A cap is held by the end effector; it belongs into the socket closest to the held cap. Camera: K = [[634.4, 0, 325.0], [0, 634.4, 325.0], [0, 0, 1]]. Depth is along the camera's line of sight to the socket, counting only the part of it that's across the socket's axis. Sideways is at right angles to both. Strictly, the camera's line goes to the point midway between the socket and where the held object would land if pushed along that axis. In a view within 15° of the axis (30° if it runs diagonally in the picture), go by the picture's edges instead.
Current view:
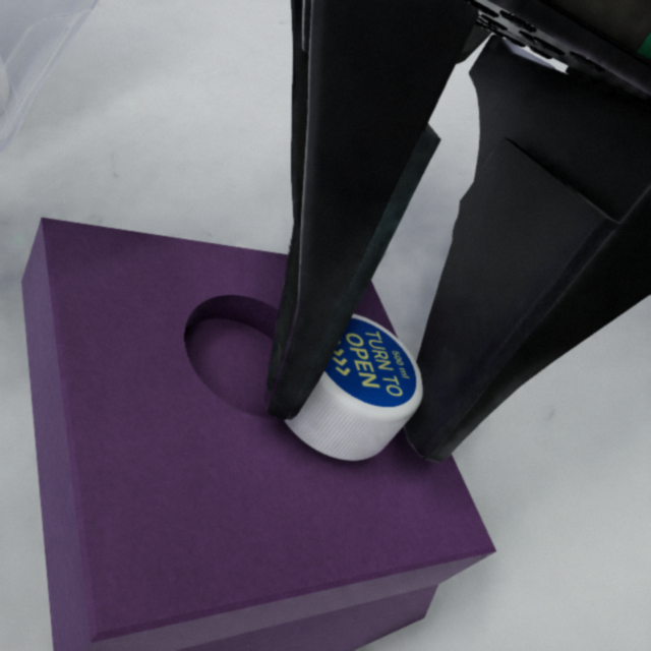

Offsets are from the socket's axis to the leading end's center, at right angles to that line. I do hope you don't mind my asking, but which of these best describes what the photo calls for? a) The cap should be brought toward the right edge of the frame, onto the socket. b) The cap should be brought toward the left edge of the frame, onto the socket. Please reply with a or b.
b
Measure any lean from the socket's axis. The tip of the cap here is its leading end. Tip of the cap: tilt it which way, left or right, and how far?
5.1° to the left
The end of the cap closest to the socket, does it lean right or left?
It leans right.
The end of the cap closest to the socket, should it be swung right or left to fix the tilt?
It should be swung left.
